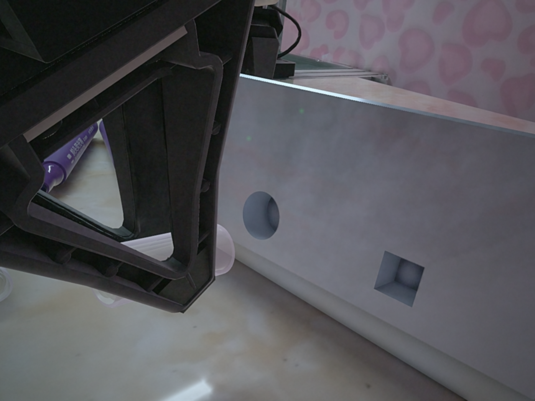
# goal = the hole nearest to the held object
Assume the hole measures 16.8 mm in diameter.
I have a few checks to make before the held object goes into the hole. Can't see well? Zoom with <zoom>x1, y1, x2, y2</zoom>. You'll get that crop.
<zoom>200, 170, 350, 320</zoom>
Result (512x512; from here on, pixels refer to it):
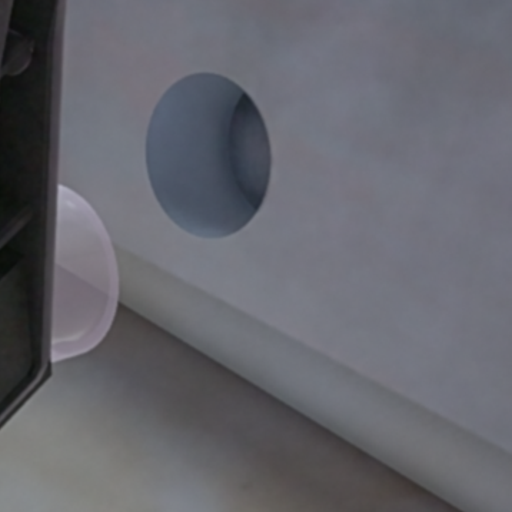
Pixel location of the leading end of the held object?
[58, 268]
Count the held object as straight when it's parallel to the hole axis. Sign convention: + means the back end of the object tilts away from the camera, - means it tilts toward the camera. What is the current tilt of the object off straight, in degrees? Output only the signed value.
+2
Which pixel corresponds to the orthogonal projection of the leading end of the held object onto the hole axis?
[17, 175]
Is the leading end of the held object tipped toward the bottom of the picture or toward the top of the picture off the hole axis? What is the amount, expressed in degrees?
4° up
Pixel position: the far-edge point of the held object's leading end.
[3, 274]
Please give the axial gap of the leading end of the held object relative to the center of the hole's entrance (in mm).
25
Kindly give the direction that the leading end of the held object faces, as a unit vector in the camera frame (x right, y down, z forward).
[0.66, -0.11, 0.74]
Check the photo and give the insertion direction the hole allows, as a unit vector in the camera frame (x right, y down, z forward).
[0.65, -0.04, 0.76]
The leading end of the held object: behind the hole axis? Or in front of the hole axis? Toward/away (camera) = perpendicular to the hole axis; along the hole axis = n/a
In front
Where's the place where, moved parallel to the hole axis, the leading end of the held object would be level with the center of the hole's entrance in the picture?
[245, 237]
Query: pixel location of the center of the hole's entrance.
[206, 155]
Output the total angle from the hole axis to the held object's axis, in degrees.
4
